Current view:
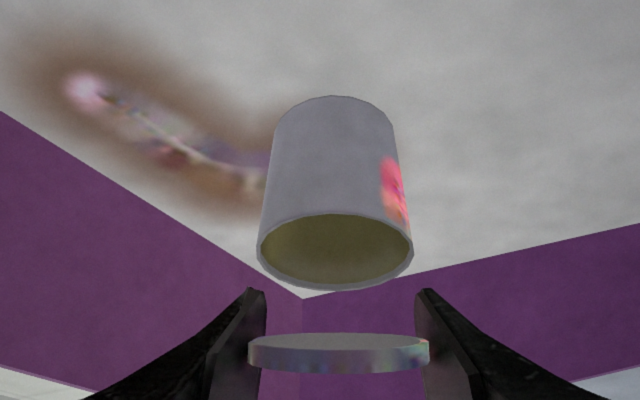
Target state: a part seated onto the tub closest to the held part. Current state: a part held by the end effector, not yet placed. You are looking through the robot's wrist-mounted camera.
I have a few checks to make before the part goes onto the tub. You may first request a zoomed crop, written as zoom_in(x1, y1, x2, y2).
zoom_in(240, 150, 490, 400)
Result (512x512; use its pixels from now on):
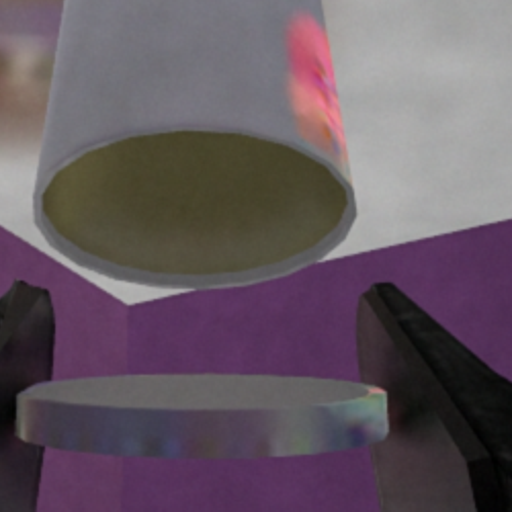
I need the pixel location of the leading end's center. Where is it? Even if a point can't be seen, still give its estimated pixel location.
x=199, y=389
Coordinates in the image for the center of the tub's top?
x=193, y=218
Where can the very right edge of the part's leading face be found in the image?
x=384, y=389
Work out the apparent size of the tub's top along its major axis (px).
206
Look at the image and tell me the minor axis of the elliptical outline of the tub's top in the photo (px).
102
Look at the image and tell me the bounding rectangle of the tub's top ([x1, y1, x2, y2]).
[91, 163, 296, 265]
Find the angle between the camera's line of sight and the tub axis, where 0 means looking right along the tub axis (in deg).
60
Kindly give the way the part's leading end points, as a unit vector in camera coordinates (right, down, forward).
[0.00, -0.98, 0.19]
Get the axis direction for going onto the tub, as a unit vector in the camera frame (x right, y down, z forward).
[0.01, -0.81, 0.59]
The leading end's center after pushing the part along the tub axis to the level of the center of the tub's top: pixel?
x=198, y=248
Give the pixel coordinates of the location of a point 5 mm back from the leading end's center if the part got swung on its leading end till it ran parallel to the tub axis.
x=199, y=427
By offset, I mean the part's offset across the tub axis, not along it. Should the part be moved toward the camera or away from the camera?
toward the camera
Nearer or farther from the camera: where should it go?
nearer
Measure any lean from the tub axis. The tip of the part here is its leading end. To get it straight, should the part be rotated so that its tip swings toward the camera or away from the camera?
Away from the camera
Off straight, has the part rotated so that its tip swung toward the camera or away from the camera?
Toward the camera
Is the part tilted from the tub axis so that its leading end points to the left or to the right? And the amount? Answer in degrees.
0 degrees
